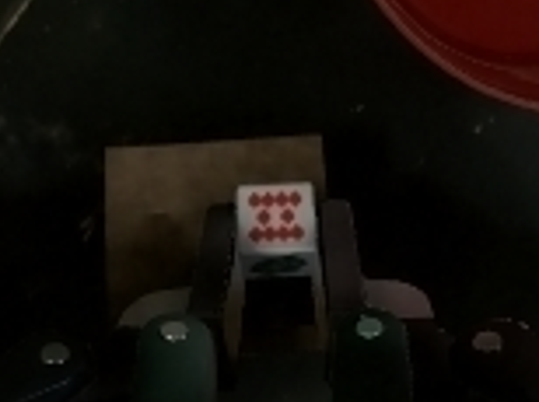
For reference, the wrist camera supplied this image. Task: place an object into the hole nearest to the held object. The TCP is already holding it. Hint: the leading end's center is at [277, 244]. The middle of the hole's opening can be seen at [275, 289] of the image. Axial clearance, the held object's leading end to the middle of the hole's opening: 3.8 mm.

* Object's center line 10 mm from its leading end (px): [276, 227]
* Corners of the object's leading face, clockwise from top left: [240, 213], [311, 210], [316, 276], [241, 280]
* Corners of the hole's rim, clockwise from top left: [233, 254], [311, 248], [317, 325], [237, 330]
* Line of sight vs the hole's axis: 4 degrees
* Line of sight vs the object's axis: 21 degrees
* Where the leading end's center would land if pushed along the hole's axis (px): [277, 246]
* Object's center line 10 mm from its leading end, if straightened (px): [276, 239]
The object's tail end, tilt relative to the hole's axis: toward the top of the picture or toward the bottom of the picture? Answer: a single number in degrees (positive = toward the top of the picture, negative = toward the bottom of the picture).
14
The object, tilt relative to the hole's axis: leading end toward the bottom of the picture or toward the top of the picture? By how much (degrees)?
14 degrees down
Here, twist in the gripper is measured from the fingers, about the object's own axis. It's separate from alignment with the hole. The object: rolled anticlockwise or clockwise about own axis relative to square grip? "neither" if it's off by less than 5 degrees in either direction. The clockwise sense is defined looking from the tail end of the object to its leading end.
neither
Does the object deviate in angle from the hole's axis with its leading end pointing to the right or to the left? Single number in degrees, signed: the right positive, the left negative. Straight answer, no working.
0
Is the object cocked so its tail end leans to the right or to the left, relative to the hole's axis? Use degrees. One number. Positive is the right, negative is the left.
0
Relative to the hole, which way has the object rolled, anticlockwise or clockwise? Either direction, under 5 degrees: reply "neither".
neither
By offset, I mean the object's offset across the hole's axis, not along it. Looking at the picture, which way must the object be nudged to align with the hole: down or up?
Down
